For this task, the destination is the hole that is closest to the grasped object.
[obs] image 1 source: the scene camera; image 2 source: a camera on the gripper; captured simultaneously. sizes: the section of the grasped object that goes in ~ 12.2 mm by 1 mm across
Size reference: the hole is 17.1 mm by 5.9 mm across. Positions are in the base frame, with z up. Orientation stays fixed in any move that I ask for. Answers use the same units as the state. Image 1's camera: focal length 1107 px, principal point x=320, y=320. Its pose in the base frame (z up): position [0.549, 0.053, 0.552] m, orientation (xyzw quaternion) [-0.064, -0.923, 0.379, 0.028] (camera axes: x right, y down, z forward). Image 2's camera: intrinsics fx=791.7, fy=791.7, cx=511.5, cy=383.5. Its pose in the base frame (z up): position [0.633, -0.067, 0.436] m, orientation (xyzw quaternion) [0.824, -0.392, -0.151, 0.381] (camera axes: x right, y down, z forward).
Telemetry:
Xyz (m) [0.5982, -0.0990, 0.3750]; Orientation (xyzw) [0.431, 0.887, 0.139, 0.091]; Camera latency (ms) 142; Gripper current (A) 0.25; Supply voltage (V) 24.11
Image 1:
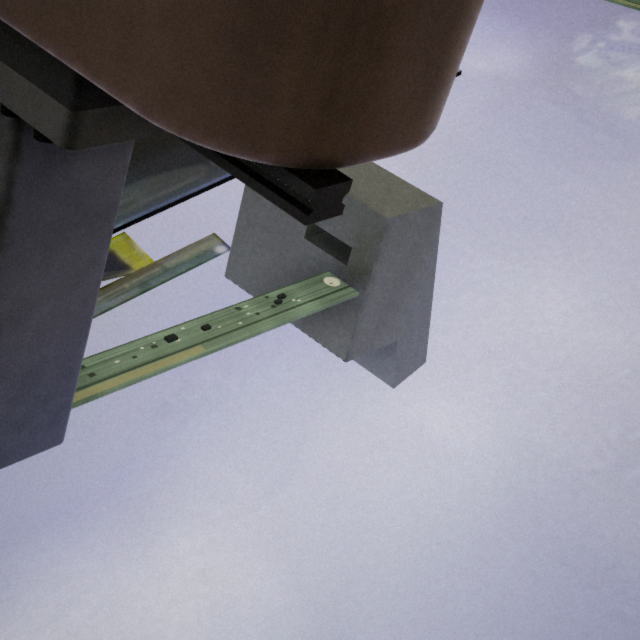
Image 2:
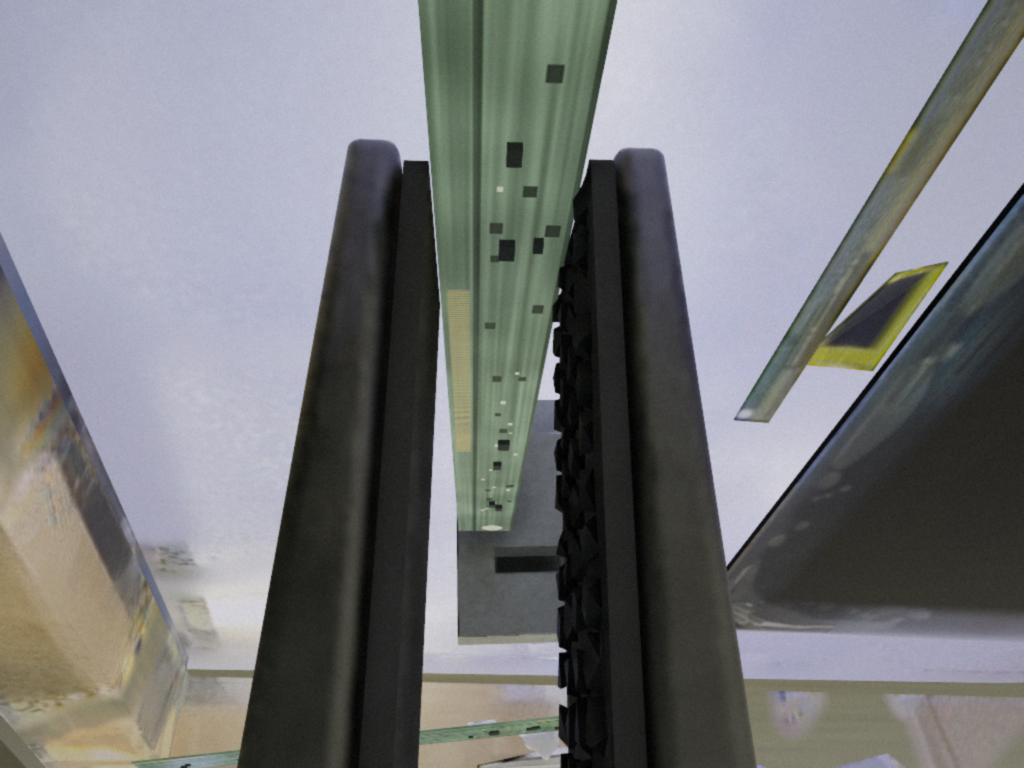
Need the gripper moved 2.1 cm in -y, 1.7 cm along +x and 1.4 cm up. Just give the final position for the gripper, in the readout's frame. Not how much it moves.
[0.6152, -0.1200, 0.3890]
